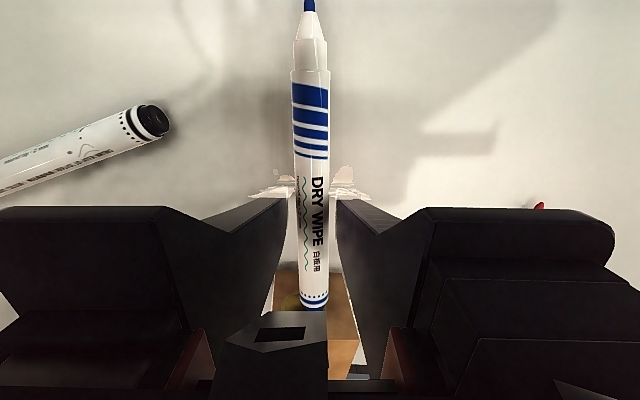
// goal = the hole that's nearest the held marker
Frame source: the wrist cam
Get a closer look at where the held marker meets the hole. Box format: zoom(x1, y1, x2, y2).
zoom(230, 230, 370, 370)
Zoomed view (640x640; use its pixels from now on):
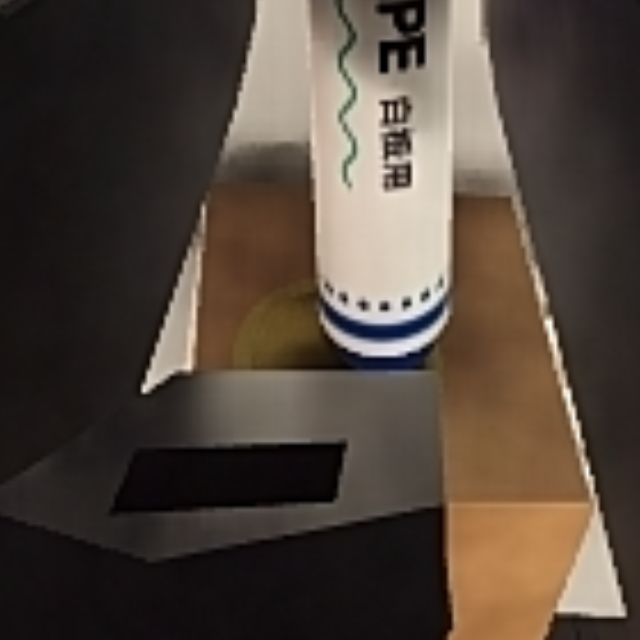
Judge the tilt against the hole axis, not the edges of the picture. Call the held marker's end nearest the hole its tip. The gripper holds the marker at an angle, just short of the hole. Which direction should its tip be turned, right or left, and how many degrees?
Left, 11 degrees
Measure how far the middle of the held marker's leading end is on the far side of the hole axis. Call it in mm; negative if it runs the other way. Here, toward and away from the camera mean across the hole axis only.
1.0
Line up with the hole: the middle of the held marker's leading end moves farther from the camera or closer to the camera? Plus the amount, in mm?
1.0 mm closer
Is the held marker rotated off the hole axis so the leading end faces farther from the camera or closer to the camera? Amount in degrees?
3° closer
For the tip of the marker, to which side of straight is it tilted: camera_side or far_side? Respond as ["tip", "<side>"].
["tip", "camera_side"]
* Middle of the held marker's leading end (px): [385, 336]
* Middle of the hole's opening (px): [339, 360]
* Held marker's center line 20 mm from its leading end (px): [382, 199]
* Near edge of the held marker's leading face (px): [376, 379]
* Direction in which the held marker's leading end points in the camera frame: [0.00, 0.93, 0.37]
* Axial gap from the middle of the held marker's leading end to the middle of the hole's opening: 4.5 mm
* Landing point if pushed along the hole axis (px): [378, 362]
